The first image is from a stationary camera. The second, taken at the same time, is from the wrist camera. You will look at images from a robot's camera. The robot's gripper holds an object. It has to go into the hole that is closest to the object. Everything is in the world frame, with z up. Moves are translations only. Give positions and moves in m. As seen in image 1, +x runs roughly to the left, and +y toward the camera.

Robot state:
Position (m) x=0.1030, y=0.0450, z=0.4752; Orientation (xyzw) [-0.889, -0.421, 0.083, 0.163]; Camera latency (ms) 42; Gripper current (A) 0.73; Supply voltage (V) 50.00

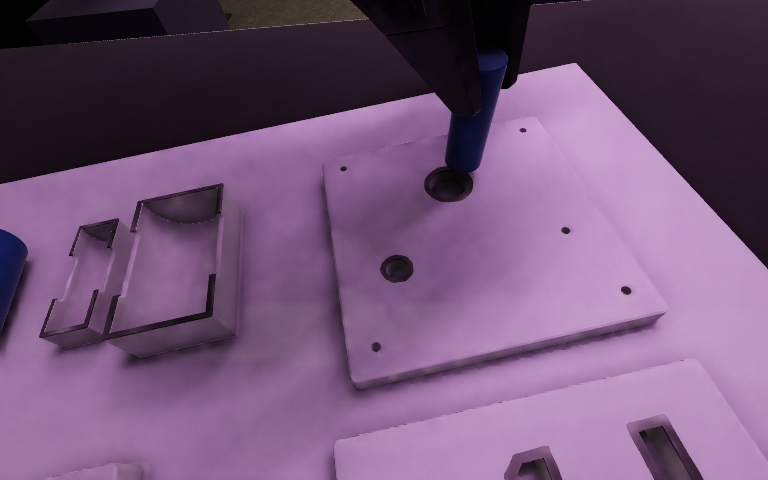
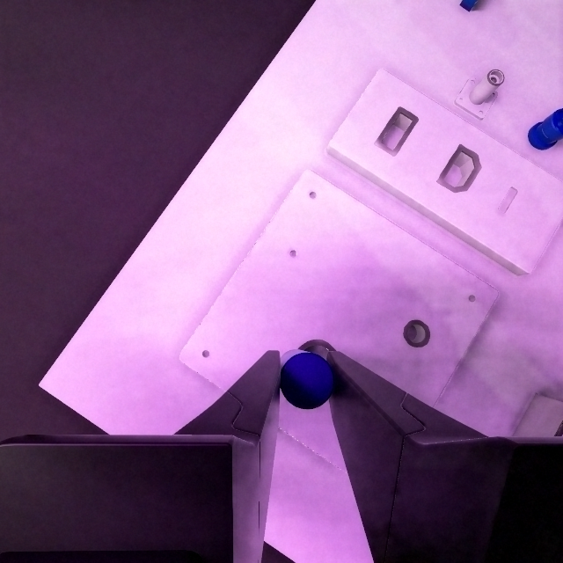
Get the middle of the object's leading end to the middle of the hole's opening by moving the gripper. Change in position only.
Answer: x=0.0058, y=0.0082, z=-0.0066
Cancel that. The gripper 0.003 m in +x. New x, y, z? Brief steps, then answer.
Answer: Now at x=0.1030, y=0.0450, z=0.4752
Move by x=0.0030, y=0.0000, z=0.0000
x: 0.1030 + 0.0030 = 0.1060
y: 0.0450 + 0.0000 = 0.0450
z: 0.4752 + 0.0000 = 0.4752
So: x=0.1060, y=0.0450, z=0.4752
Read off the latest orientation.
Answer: [-0.889, -0.421, 0.083, 0.163]
